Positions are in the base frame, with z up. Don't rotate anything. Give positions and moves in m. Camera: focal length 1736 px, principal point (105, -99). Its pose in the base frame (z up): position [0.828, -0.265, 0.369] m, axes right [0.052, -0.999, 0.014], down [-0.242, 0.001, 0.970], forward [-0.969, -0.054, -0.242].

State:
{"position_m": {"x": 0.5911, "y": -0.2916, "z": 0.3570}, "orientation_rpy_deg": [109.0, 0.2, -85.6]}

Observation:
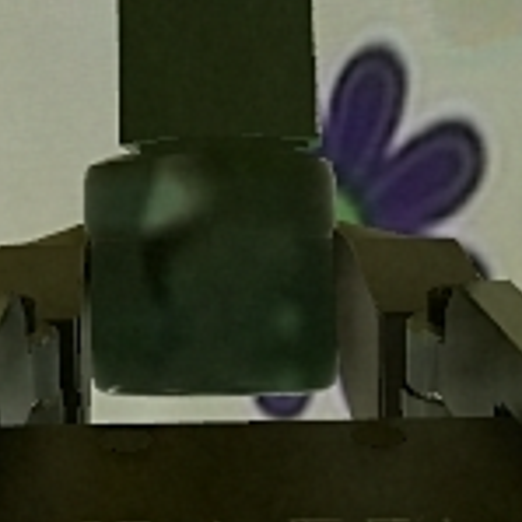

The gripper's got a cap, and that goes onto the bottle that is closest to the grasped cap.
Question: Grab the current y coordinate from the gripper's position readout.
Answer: -0.2916 m
